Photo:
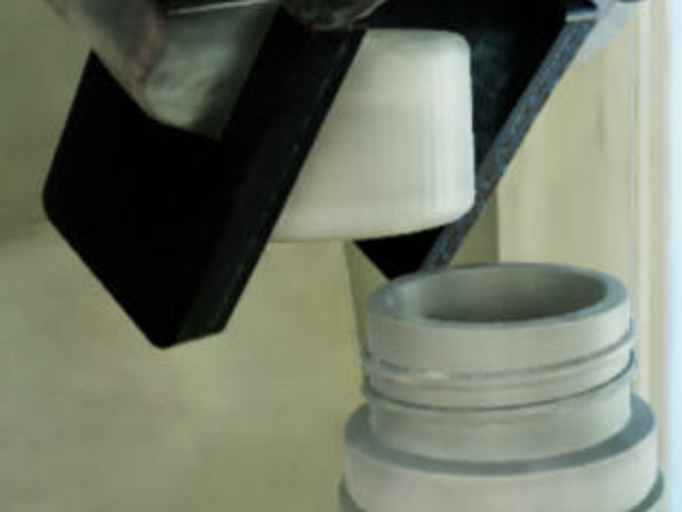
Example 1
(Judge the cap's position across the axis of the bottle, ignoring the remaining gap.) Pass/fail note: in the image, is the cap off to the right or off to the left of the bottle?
Off to the left
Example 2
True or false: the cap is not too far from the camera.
False
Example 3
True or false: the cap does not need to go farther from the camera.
True
